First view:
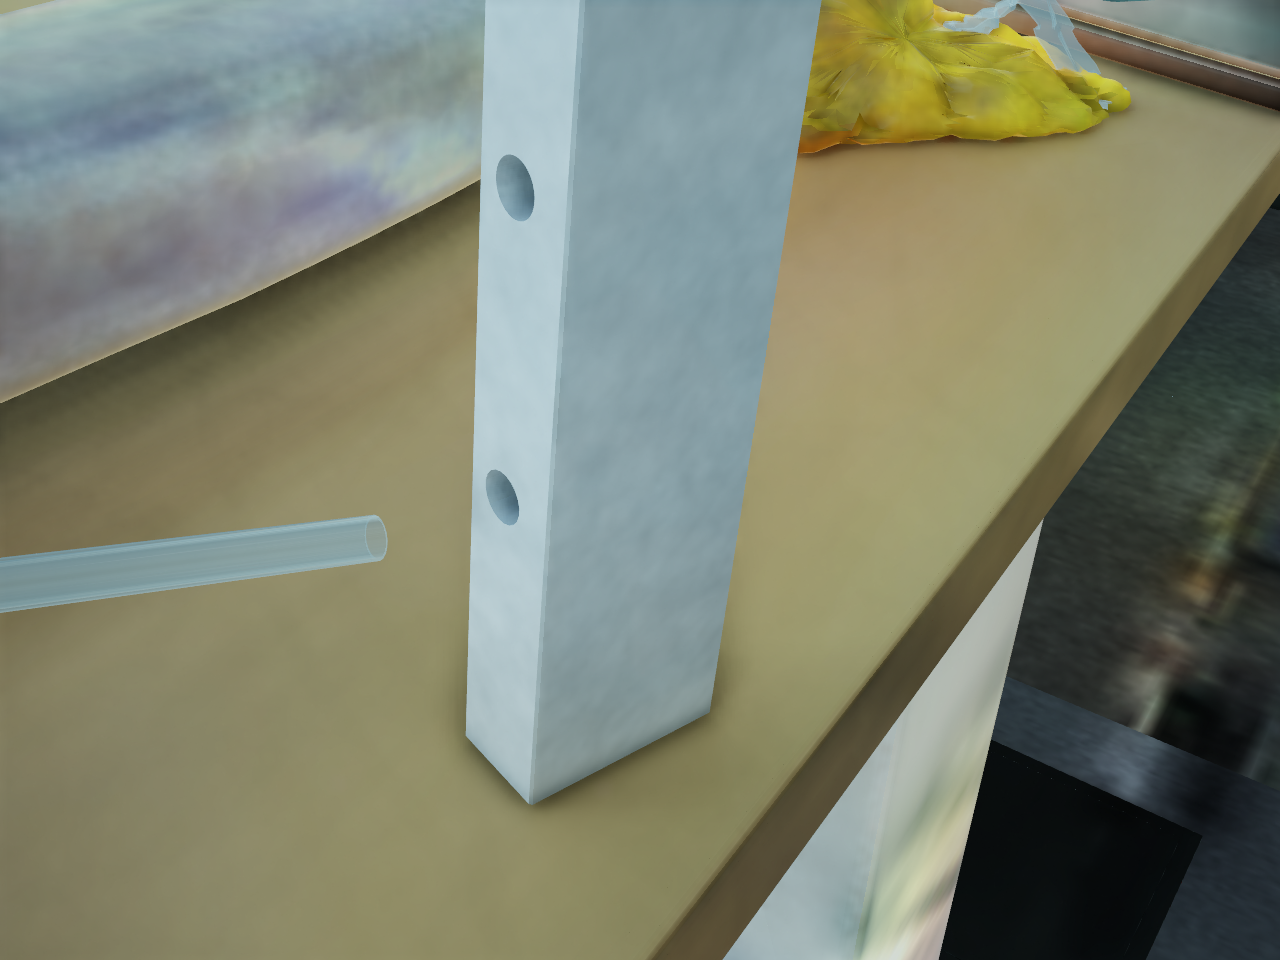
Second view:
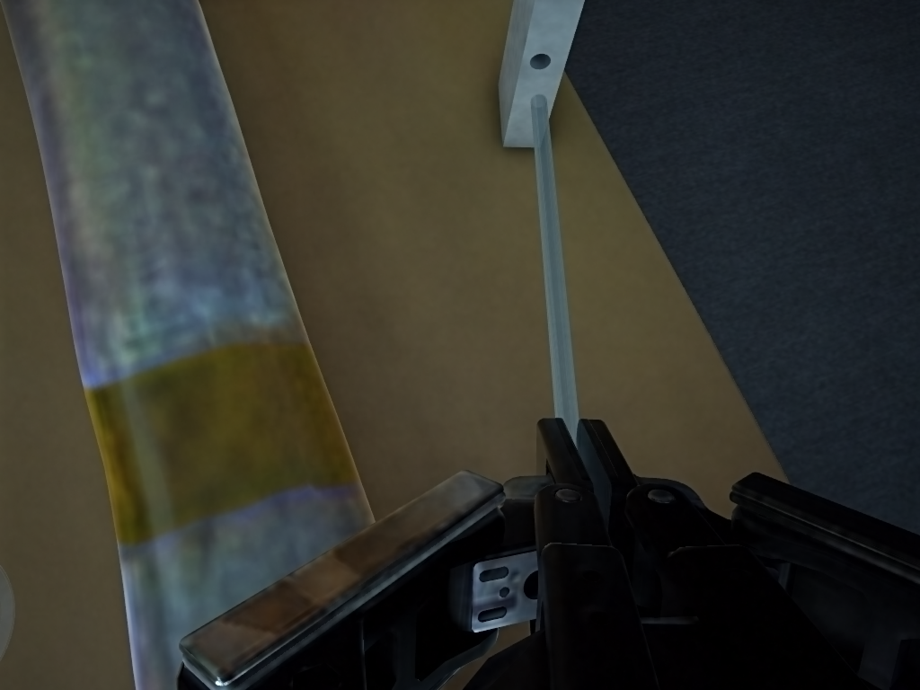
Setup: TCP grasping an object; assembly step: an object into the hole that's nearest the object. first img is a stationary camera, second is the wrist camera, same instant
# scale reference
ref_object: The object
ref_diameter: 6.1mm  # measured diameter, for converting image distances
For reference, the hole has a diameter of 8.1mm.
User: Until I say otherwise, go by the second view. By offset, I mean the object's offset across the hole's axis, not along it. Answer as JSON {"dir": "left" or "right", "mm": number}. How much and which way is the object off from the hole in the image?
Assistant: {"dir": "left", "mm": 2.1}
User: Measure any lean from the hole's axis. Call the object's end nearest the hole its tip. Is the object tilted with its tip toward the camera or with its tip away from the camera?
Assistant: It's tilted 13° with its tip away from the camera.
